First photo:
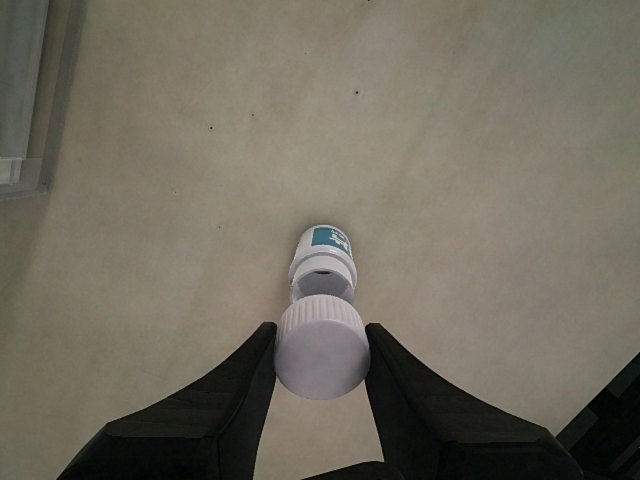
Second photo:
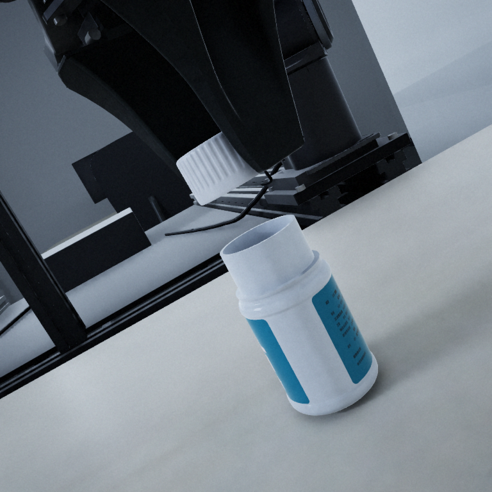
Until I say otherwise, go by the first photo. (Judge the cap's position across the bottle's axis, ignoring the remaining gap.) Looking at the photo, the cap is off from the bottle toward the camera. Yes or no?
No

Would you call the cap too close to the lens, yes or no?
No

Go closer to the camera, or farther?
Closer.

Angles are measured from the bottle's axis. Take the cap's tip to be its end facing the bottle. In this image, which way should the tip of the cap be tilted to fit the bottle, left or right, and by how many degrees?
Right, 4 degrees

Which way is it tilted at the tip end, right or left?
left
